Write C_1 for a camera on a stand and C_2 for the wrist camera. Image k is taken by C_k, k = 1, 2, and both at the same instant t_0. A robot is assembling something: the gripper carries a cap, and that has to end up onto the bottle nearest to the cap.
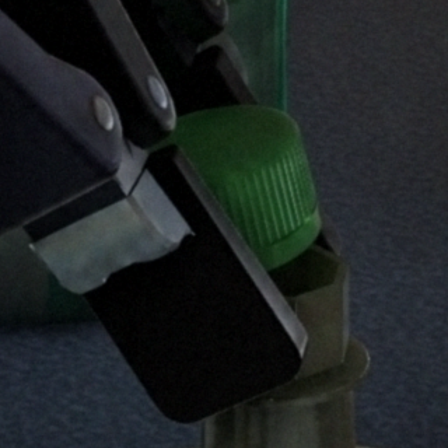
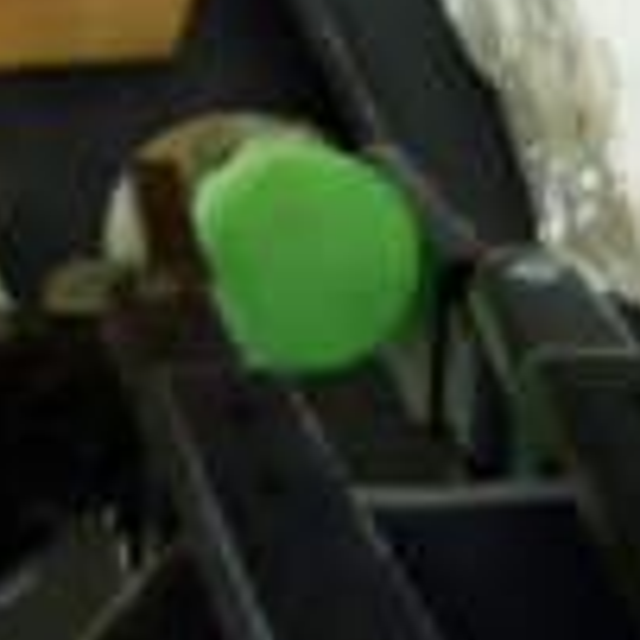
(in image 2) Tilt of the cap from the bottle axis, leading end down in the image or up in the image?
Up
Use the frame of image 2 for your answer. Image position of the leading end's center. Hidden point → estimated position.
[284, 246]
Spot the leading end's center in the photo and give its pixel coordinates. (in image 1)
[230, 242]
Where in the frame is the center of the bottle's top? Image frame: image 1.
[276, 270]
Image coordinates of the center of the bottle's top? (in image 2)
[283, 197]
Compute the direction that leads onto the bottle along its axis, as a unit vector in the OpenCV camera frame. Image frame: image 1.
[0.02, 0.90, 0.43]
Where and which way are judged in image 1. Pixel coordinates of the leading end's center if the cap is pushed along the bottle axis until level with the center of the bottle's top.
[230, 265]
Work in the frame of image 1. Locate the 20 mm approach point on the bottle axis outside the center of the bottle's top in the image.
[275, 137]
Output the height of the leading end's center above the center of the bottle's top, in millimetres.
3 mm
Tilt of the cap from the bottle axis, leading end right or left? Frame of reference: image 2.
Left
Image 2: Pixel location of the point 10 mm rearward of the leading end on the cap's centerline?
[301, 256]
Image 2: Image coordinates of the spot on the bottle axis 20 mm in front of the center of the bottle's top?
[306, 177]
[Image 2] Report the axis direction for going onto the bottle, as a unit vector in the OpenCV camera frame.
[0.04, 0.17, 0.99]
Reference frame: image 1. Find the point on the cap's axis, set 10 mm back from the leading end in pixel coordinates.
[214, 179]
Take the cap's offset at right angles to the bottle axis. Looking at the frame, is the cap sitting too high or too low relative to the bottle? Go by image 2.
Too low
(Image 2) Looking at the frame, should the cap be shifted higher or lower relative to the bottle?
Higher
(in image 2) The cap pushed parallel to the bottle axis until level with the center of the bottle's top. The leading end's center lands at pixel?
[280, 248]
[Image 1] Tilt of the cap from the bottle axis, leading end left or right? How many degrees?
Right, 12°
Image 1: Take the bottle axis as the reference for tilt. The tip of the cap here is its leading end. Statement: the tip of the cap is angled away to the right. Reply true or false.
true
